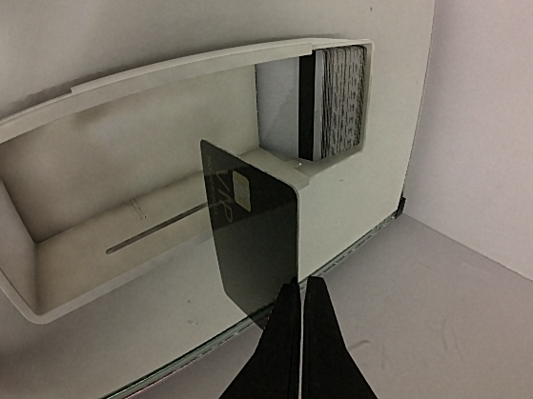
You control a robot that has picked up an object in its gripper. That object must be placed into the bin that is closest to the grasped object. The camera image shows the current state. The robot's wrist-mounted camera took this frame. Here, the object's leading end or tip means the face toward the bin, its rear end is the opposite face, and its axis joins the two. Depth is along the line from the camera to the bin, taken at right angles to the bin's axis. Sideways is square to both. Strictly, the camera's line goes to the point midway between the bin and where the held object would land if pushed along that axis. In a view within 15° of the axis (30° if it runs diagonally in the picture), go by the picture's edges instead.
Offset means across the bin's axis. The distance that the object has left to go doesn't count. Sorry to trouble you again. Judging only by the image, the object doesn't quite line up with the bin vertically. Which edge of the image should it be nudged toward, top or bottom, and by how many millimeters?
Top, 34 mm
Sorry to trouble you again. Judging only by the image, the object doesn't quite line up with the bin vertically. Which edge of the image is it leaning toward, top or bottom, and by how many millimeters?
Bottom, 34 mm
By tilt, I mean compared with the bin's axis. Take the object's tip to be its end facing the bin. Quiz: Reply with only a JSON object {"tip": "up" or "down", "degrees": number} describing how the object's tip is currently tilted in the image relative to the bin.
{"tip": "down", "degrees": 2}
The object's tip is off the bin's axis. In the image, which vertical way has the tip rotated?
Down
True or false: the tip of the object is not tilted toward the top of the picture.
True
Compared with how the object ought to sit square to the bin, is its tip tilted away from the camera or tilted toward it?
Away from the camera
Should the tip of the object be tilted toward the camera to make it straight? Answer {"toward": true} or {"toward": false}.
{"toward": true}
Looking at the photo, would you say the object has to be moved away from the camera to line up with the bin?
Yes
